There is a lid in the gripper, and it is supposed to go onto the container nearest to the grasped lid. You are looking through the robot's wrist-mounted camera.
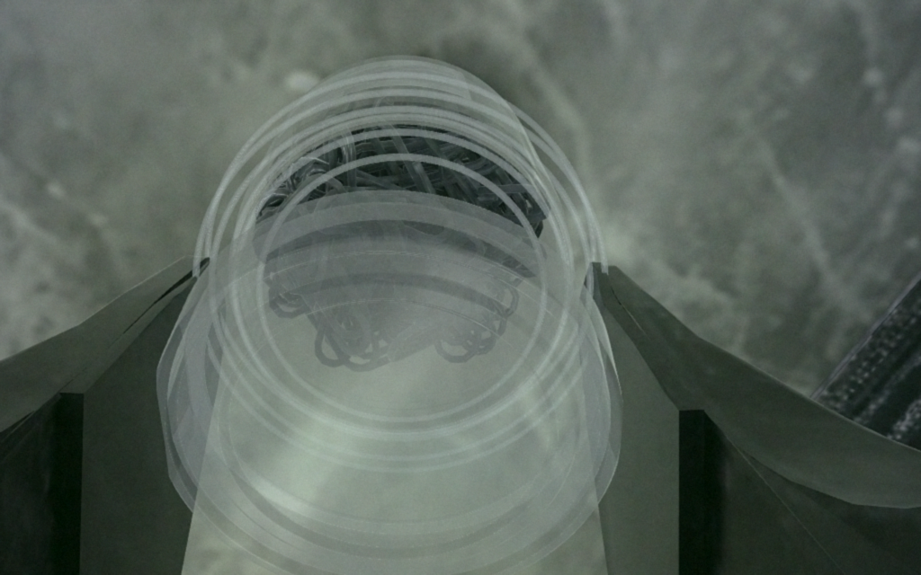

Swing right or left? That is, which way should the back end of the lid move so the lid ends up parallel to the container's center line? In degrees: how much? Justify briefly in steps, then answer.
Leading end at [394, 383]
10 mm back along its center line: [389, 432]
If it were straight, that would be at [393, 421]
The difference has a component of 4.1 px left
At about 7.95 px/mm, that's 4.1 / 7.95 = 0.5 mm
Its back end leans asin(0.5 / 10) = 3° that way, so its leading end points right
=> 3° right
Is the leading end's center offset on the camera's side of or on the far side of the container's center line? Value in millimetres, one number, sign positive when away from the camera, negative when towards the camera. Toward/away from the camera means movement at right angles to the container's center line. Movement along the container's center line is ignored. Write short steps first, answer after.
Leading end at [394, 383], container at [403, 297]
Gap along the axis ≈ 11.0 mm
Pushed straight on, it lands at [394, 348]
Its miss has a component of 50.8 px away from the camera
Scale that way ≈ 6.31 px/mm
Offset = 50.8 / 6.31 = 8.1 mm
=> 8.1
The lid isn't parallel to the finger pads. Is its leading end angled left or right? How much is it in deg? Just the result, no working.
0°
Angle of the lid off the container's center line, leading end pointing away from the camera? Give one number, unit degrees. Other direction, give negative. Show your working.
If it were straight, the lid would be seen about 28° from end-on
It's seen about 38° from end-on
Its back end leans 38 - 28 = 10° away from the camera, so its leading end points towards the camera
=> -10
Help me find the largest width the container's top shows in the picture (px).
342
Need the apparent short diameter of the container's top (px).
312
